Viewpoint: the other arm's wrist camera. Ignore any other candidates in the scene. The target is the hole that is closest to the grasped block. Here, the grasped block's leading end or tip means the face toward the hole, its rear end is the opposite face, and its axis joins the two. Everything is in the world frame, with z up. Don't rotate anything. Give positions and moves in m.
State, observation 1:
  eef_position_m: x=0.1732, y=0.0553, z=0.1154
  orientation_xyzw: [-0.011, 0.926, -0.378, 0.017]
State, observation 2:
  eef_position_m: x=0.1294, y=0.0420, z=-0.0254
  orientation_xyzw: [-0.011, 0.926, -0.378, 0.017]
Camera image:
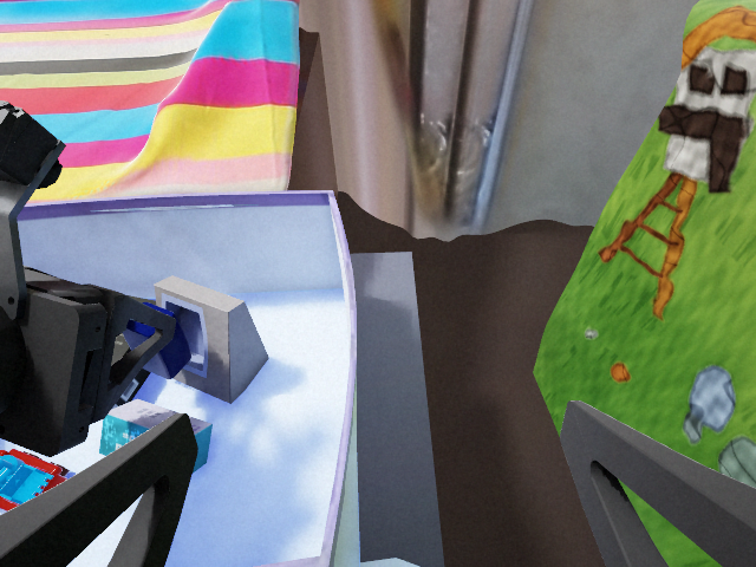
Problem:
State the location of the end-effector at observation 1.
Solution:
x=0.1732, y=0.0553, z=0.1154
